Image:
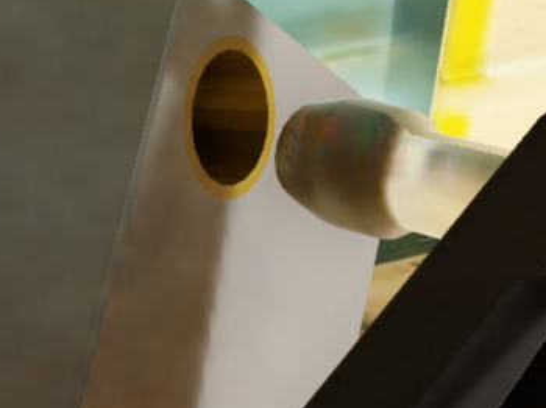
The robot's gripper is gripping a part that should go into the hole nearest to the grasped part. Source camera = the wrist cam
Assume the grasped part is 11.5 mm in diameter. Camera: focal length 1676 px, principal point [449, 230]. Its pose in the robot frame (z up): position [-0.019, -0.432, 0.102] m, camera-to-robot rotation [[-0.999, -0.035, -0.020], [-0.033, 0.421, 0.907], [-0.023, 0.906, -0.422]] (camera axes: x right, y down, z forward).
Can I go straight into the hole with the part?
Not yet. Swing the part's tail end 8° toward the top of the picture and 16° to the far side, pivoting on its leading end. Move the part 2.7 mm toward the top of the picture. Then push it straight in.
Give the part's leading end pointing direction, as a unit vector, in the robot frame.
[0.72, 0.53, -0.45]
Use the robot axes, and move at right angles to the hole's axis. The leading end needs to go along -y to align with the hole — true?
yes
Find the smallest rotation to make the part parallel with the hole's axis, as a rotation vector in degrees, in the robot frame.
[3, -14, -11]
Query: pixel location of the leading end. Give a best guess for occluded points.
[313, 152]
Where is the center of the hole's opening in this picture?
[231, 117]
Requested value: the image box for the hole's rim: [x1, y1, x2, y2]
[191, 49, 268, 185]
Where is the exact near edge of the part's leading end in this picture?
[272, 148]
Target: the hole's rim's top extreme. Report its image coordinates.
[234, 48]
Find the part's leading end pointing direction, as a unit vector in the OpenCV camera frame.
[-0.72, -0.21, 0.66]
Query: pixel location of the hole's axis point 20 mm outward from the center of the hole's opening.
[428, 127]
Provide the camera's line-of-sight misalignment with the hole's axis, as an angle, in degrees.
56
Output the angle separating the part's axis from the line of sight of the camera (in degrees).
44
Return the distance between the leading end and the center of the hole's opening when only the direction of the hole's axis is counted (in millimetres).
8.9
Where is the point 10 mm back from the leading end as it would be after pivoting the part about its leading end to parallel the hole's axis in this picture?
[414, 158]
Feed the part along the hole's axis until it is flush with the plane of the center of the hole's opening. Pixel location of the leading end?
[228, 147]
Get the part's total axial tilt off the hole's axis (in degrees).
18
